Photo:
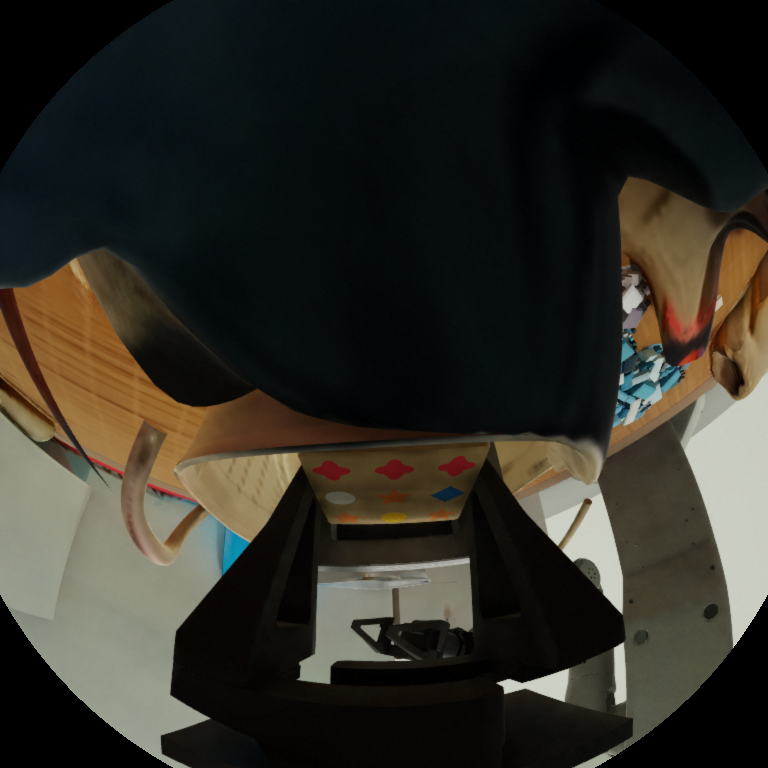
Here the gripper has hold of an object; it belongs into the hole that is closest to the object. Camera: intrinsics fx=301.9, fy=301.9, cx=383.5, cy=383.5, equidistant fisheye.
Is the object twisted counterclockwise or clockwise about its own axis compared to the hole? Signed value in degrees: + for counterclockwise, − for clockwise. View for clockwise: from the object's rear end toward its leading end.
-1.1

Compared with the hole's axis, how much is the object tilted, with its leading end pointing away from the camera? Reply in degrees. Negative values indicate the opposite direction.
-7.0

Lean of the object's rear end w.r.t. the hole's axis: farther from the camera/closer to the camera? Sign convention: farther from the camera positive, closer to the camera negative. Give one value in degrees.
7.0

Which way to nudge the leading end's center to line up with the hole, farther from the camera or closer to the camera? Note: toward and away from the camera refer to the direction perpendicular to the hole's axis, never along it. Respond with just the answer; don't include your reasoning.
closer

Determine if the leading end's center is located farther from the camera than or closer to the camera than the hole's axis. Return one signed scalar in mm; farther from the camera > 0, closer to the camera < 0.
3.1

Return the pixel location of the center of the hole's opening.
(391, 480)

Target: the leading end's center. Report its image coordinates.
(391, 470)

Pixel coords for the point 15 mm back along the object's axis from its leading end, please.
(391, 452)

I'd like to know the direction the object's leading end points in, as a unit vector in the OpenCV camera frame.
[0.02, 0.74, 0.68]

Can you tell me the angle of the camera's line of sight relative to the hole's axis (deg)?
22.0°

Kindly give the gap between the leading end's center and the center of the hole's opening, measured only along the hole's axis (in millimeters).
5.3 mm

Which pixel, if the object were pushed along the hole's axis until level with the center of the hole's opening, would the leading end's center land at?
(391, 474)

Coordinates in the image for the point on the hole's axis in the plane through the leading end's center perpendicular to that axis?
(391, 476)

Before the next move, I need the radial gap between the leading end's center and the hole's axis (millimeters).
3.1 mm
